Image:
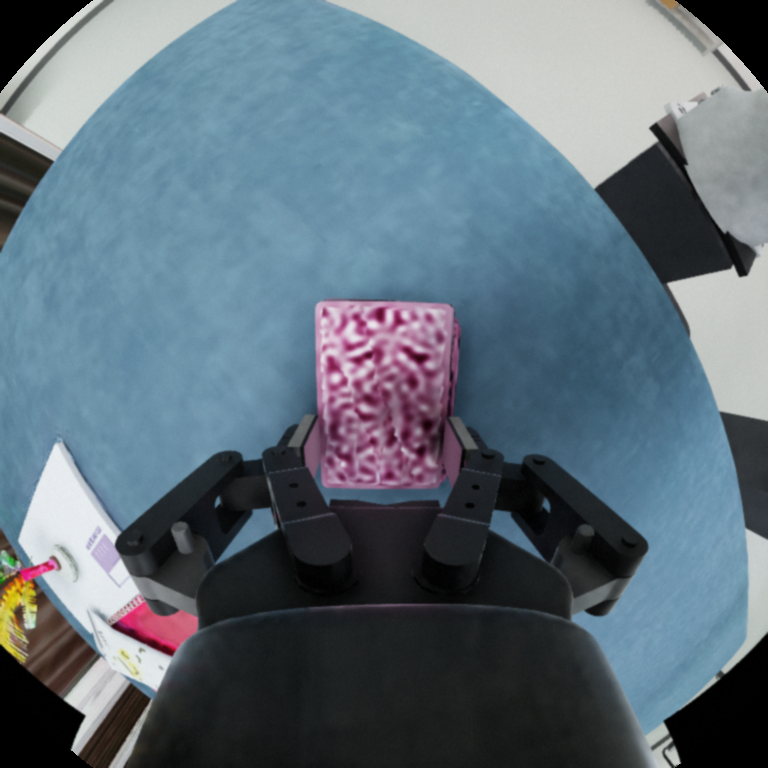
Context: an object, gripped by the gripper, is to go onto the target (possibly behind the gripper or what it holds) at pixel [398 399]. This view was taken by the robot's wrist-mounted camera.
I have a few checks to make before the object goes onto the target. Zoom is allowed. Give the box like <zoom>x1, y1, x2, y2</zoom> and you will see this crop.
<zoom>190, 200, 540, 550</zoom>
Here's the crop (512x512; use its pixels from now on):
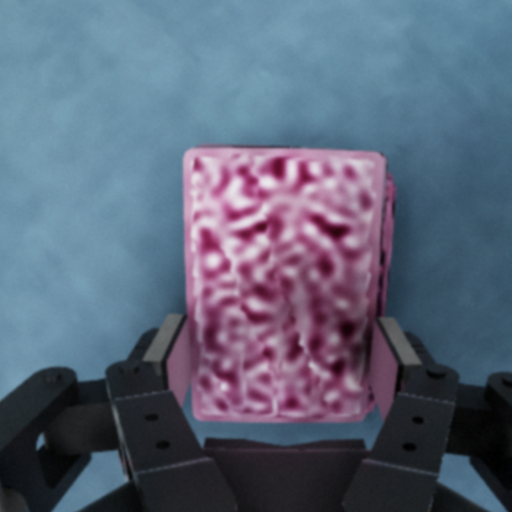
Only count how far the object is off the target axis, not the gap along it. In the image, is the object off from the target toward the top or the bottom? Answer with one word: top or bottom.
top
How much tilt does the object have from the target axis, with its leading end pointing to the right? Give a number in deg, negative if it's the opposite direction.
-1
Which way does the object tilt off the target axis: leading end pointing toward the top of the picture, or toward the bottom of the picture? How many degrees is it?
Up, 9°
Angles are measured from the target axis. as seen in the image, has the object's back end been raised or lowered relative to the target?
it's been lowered.
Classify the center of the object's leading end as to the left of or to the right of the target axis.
Left
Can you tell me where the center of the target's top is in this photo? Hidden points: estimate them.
(304, 291)
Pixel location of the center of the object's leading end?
(284, 290)
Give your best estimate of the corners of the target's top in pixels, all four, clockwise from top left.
(227, 160), (394, 171), (374, 413), (216, 406)
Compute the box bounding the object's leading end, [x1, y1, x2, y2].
[193, 143, 387, 413]
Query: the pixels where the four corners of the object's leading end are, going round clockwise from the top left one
(193, 143), (387, 152), (362, 413), (194, 408)
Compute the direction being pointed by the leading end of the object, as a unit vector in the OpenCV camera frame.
[-0.02, -0.24, 0.97]
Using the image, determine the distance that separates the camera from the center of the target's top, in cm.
17.3 cm
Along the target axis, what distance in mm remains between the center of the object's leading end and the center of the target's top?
Unclear from nearly end-on: roughly 12 to 30 mm. A side view would help.
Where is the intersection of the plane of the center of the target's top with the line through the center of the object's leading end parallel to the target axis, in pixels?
(284, 283)
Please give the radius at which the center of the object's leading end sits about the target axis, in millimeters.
7.8 mm
